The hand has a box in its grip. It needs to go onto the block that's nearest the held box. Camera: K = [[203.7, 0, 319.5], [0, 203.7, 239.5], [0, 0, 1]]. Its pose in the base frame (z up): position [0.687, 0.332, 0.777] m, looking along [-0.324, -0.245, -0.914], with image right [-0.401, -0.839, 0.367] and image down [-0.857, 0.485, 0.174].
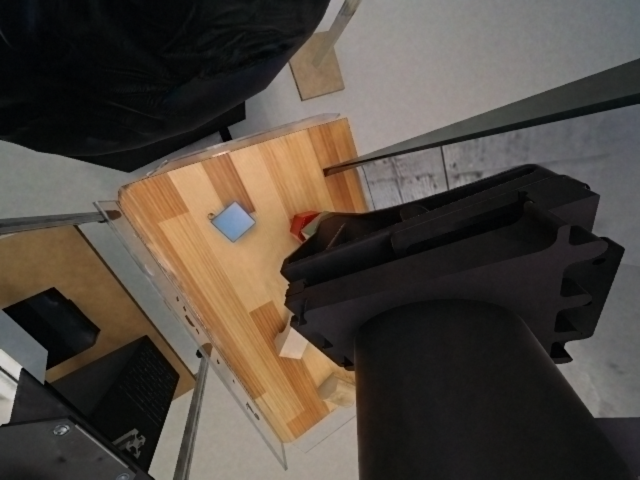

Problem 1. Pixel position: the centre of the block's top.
(317, 231)

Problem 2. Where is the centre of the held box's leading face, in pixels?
(320, 232)

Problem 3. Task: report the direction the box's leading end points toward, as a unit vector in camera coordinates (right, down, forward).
[-0.51, -0.24, 0.83]

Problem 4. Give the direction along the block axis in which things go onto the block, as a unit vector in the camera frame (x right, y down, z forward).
[-0.37, -0.17, 0.91]

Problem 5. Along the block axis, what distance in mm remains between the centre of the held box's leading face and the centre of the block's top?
Unclear at this size: roughly 29 to 51 mm. A closer look would help.

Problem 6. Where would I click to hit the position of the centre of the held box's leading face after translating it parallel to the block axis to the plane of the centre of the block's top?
(308, 228)

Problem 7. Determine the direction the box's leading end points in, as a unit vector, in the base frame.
[0.14, 0.11, -0.98]

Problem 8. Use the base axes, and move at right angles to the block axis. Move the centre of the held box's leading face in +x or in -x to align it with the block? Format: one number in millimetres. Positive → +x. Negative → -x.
-8.1

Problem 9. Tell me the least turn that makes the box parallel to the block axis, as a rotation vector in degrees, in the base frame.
[-6, 8, 0]

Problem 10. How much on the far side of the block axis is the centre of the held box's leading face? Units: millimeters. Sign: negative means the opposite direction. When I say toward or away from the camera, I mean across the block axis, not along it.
-10.7

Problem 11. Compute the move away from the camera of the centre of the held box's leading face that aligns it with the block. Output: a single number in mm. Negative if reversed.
+10.7

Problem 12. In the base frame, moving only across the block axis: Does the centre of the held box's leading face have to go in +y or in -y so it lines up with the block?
-y

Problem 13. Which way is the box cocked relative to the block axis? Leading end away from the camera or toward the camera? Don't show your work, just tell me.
toward

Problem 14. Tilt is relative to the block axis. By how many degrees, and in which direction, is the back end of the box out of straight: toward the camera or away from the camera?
10°, away from the camera

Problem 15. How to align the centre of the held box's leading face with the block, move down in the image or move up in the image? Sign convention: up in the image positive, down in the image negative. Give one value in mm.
-0.1

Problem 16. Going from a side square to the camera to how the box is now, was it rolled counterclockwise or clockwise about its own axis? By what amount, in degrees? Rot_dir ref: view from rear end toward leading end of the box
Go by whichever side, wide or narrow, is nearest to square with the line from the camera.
clockwise, 30°
